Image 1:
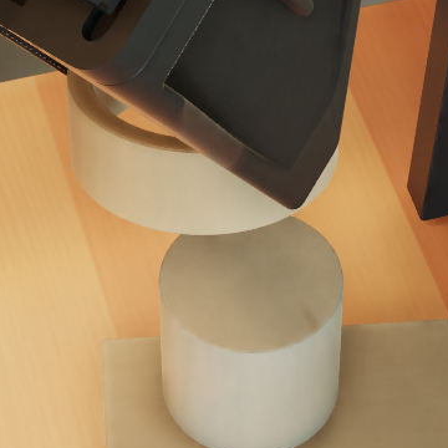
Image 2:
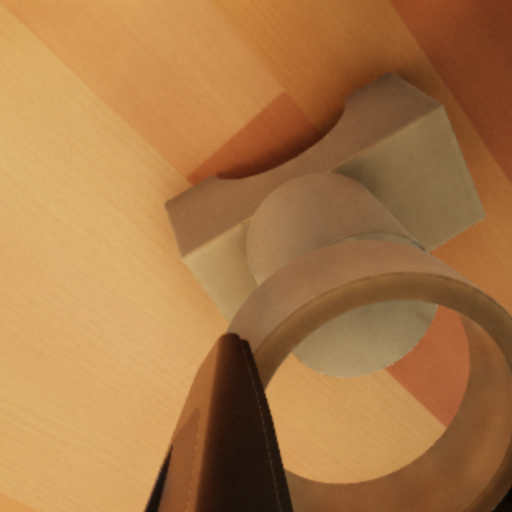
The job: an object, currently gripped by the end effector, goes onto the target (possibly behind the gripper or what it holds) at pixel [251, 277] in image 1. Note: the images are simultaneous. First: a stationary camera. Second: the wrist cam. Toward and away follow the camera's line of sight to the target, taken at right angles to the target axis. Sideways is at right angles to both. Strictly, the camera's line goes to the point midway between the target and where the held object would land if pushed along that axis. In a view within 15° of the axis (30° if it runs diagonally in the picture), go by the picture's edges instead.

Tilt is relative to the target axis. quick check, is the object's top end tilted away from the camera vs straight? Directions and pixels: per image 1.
yes

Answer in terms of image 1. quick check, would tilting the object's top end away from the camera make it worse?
yes

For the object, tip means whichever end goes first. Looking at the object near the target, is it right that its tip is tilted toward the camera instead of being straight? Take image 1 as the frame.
Yes

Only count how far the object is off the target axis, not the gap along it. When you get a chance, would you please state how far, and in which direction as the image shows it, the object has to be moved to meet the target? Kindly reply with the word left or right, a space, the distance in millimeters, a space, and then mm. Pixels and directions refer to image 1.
right 7.0 mm

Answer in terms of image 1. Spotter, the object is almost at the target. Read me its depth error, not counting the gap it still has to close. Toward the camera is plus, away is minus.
-6.3 mm

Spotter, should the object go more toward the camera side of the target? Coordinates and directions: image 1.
Yes

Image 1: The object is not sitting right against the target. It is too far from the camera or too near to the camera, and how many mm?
Too far from the camera, by 6.3 mm.
